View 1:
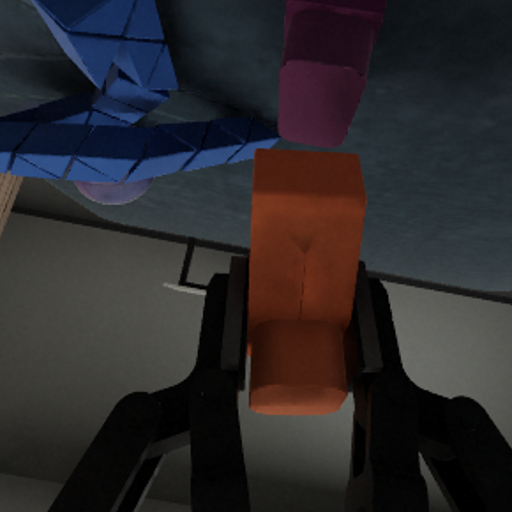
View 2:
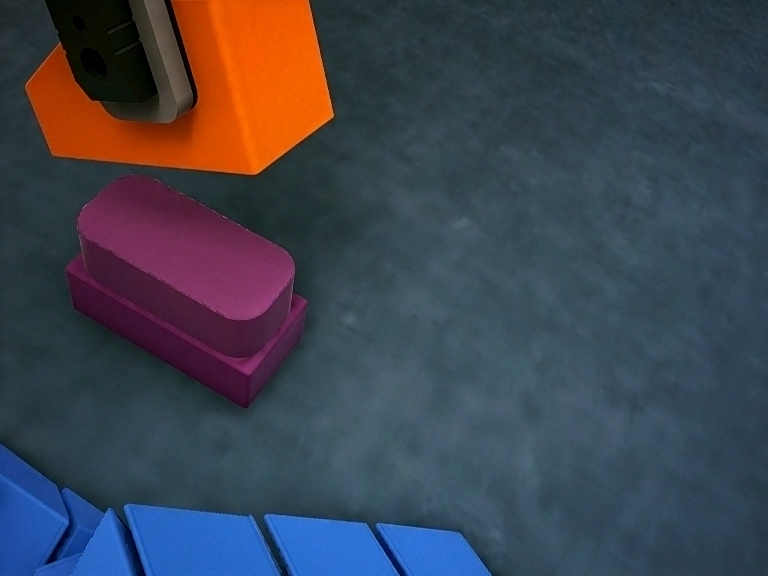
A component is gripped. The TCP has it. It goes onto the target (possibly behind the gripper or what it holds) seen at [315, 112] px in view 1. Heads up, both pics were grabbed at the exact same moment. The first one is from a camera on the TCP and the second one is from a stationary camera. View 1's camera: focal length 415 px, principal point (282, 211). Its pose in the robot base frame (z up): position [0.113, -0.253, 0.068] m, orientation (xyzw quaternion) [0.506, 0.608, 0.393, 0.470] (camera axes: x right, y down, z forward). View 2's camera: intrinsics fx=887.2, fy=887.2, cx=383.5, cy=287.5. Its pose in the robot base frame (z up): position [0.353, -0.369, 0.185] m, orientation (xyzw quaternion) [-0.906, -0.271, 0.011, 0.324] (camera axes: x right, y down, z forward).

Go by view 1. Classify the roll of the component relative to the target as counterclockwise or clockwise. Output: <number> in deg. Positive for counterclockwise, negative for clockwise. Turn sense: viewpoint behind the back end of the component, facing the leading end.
0
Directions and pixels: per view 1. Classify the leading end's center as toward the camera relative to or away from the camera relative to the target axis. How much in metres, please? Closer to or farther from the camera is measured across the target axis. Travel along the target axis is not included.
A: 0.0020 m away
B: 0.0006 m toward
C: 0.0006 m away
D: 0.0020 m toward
A
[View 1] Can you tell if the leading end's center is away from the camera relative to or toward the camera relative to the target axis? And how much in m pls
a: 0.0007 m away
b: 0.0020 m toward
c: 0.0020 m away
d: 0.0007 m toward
c
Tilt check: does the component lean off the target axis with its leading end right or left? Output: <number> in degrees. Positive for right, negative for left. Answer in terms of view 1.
-9
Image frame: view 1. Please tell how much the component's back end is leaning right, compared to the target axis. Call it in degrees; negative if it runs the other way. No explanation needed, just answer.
9
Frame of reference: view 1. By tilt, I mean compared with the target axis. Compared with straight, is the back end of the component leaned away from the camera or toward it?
Toward the camera
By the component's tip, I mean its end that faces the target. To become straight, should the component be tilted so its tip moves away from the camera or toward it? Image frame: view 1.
It should be tilted so its tip moves toward the camera.
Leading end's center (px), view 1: (296, 218)
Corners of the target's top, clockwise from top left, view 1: (278, 56), (373, 72), (340, 151), (276, 139)
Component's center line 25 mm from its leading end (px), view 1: (298, 280)
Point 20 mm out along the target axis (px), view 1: (307, 161)
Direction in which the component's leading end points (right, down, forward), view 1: [0.00, -0.76, 0.65]
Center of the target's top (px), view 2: (186, 242)
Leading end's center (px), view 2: (189, 137)
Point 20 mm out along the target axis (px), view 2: (185, 193)
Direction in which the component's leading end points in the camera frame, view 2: [0.17, 0.83, 0.53]
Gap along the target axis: 0.0410 m
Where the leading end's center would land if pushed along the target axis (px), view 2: (192, 246)
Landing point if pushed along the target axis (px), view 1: (314, 114)
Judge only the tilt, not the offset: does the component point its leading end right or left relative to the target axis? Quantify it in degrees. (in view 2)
15° right
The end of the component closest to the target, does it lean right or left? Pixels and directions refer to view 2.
It leans right.
